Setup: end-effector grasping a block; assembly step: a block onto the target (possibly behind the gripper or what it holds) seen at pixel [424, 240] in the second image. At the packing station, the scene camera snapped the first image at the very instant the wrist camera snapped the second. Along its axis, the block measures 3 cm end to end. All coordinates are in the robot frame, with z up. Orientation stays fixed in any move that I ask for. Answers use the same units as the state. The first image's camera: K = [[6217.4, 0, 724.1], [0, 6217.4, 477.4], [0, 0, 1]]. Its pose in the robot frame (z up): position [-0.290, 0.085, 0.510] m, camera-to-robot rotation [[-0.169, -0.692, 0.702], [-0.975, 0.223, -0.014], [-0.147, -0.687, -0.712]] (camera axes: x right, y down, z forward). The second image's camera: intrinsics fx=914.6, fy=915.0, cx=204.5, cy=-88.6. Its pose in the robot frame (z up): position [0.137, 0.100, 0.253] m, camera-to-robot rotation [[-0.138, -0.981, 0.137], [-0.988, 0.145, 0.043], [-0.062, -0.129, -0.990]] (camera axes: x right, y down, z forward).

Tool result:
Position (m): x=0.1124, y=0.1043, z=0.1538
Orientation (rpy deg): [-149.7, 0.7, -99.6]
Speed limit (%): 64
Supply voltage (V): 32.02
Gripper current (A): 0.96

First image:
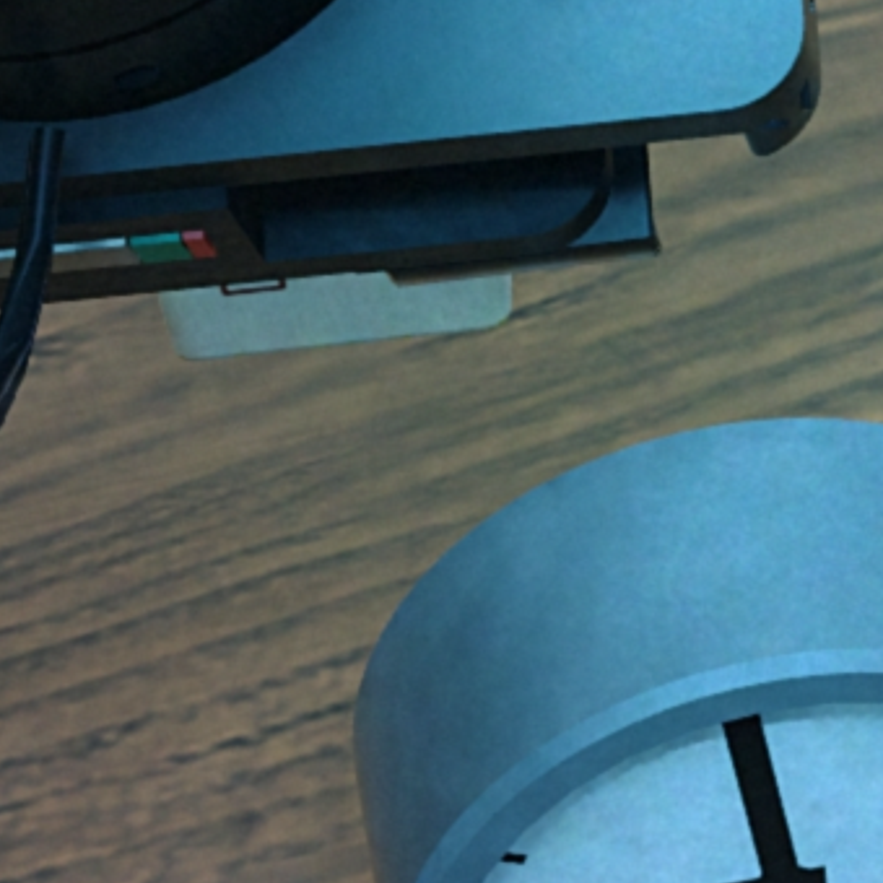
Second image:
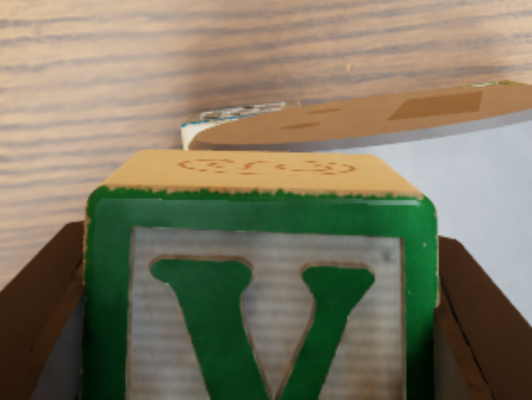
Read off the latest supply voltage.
32.02 V
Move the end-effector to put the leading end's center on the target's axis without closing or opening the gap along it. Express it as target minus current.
x=-0.0072, y=-0.0248, z=0.0000
